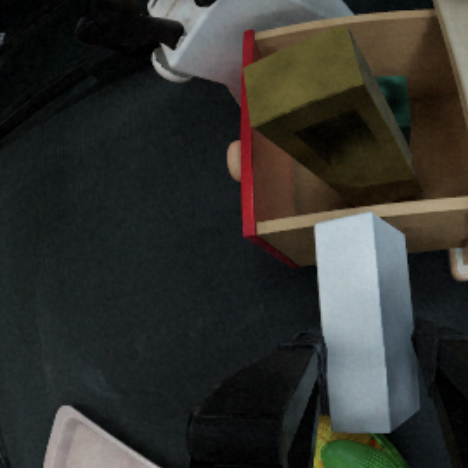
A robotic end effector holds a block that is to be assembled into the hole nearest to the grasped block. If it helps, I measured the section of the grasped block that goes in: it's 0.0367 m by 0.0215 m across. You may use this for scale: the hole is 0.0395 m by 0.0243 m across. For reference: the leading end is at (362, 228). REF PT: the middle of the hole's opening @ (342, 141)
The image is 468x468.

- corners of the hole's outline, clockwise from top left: (293, 132), (356, 109), (383, 150), (331, 167)
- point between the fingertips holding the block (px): (369, 327)
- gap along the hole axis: 0.037 m
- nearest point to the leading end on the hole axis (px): (362, 228)
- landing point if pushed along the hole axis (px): (342, 140)
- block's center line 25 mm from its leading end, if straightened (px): (377, 293)
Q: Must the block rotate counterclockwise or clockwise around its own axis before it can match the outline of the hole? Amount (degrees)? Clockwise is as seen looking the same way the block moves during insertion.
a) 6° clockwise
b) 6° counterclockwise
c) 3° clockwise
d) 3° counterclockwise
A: a
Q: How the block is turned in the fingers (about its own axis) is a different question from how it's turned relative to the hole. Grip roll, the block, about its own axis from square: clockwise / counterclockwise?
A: counterclockwise
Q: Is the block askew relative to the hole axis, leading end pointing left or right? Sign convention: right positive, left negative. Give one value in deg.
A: 8
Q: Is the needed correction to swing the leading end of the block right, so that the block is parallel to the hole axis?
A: no
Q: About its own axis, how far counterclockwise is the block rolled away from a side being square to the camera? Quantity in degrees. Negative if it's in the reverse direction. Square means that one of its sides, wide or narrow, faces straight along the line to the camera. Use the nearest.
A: 22
